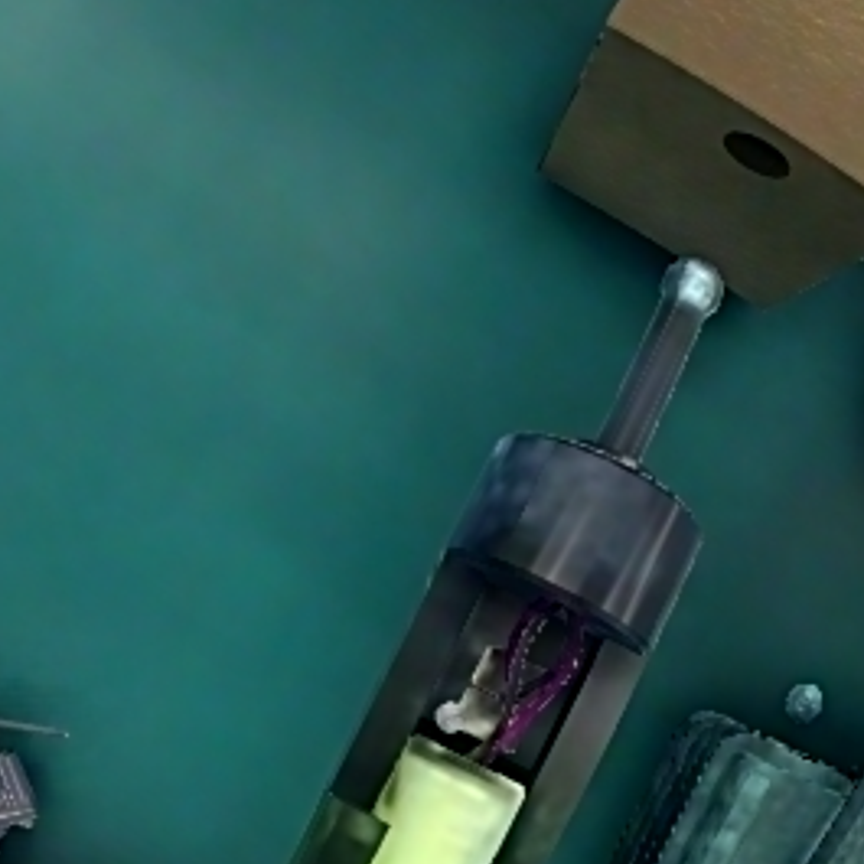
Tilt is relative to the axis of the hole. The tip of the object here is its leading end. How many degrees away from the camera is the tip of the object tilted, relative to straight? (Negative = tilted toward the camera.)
8°
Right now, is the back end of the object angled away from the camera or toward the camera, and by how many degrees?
Toward the camera, 8 degrees
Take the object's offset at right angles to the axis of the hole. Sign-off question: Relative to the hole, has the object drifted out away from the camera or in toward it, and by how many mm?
Out away from the camera, 4.7 mm
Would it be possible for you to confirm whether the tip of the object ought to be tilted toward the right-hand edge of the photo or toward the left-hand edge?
It ought to be tilted toward the right-hand edge.
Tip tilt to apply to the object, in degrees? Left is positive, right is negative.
-4°
